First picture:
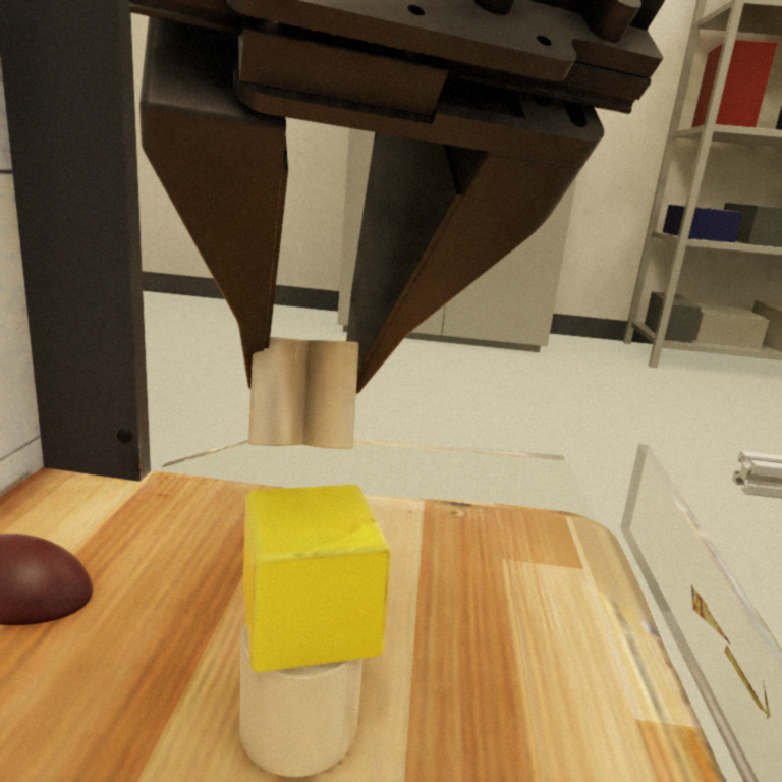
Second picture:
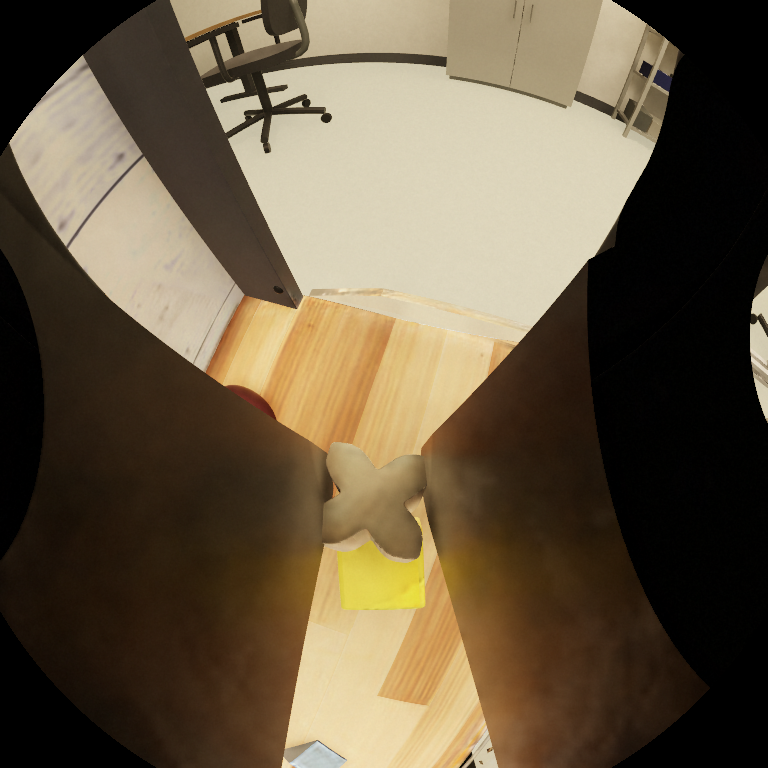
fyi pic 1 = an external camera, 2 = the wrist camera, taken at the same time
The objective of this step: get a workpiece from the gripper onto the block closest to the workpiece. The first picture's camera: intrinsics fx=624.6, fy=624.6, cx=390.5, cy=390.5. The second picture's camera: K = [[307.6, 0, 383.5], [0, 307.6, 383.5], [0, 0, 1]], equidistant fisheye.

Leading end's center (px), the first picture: [303, 441]
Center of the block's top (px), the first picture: [314, 516]
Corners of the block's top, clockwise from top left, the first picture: [245, 488], [359, 482], [391, 547], [255, 559]
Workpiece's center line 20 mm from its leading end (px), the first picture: [307, 361]
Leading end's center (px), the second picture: [375, 517]
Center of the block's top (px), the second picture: [380, 572]
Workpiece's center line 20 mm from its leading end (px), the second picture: [372, 503]
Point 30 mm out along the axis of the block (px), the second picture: [372, 608]
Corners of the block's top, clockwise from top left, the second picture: [335, 531], [421, 527], [425, 608], [340, 610]
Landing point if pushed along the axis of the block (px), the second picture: [377, 513]
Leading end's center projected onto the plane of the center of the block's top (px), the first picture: [302, 474]

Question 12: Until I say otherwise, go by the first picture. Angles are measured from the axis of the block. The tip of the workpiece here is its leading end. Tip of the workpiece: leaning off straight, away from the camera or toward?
Toward

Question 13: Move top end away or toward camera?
toward

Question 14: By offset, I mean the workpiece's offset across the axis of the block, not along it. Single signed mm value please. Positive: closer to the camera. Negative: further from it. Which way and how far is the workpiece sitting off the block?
-20

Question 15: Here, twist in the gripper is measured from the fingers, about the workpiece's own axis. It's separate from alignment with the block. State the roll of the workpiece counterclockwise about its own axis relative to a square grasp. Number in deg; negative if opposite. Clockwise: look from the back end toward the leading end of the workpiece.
-13

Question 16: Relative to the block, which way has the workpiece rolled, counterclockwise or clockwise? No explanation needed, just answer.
Clockwise
